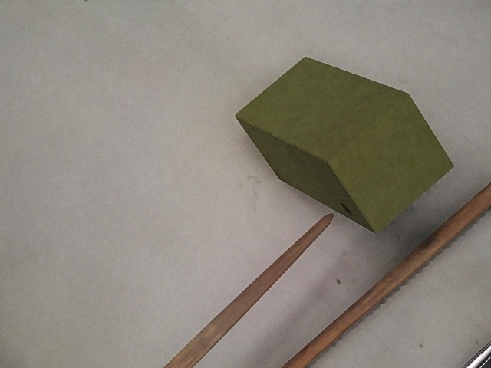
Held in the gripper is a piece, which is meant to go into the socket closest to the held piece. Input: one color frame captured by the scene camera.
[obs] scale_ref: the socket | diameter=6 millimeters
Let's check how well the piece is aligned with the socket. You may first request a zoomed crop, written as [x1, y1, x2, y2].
[250, 180, 370, 300]
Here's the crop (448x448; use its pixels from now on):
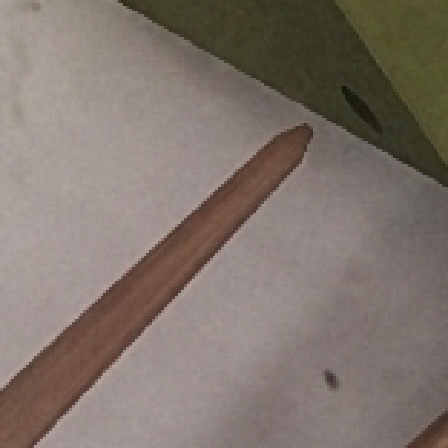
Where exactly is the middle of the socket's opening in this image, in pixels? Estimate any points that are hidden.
(362, 110)
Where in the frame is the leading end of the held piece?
(308, 128)
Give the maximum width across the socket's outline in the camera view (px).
62
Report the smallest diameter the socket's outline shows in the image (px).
13
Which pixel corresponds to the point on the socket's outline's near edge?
(367, 106)
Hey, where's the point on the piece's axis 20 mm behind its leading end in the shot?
(173, 262)
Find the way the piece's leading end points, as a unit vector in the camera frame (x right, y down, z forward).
[0.68, -0.64, 0.36]
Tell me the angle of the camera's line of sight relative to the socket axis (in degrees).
78
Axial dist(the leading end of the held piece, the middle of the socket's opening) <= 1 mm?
no
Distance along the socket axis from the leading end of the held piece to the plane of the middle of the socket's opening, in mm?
5 mm
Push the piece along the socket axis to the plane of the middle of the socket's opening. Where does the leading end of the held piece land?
(346, 95)
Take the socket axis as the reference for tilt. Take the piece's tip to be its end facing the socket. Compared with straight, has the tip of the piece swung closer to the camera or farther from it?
farther
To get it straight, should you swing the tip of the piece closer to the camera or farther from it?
closer
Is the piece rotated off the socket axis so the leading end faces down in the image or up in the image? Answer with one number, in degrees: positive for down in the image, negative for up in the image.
-4
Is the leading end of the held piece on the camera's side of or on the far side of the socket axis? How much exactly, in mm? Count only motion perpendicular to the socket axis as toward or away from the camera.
1 mm to the far side
